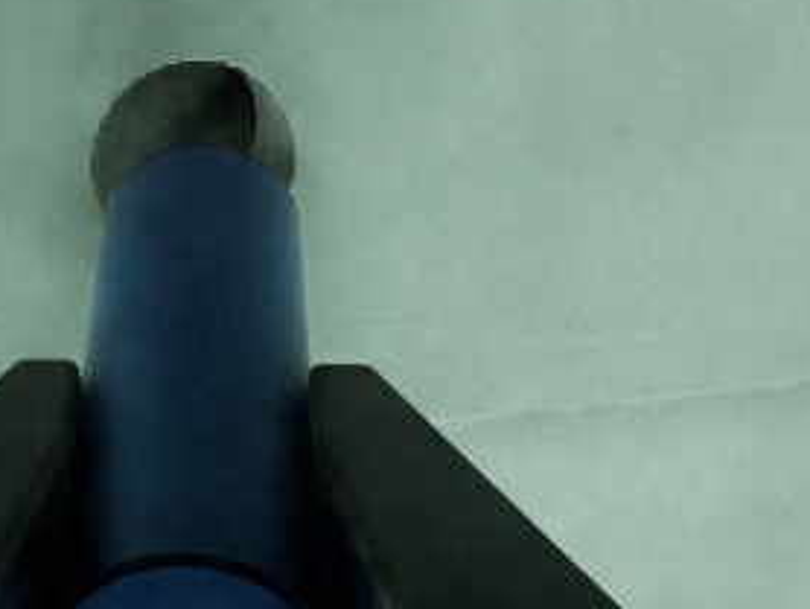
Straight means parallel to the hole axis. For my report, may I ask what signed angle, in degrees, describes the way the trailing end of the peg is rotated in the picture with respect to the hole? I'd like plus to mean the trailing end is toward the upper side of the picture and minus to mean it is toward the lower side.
-13°
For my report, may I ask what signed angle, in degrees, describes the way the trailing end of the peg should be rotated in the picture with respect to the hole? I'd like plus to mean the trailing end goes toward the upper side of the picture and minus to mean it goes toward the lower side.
+13°
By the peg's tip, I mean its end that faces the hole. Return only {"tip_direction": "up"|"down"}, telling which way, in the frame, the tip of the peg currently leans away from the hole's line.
{"tip_direction": "up"}
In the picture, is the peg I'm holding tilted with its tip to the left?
No
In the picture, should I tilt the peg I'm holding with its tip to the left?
Yes
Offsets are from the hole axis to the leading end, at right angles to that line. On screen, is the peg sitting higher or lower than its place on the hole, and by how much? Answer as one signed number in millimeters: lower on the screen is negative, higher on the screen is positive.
-4 mm
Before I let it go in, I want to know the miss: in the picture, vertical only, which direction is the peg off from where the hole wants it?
Down
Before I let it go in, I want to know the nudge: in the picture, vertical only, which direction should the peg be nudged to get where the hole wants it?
Up
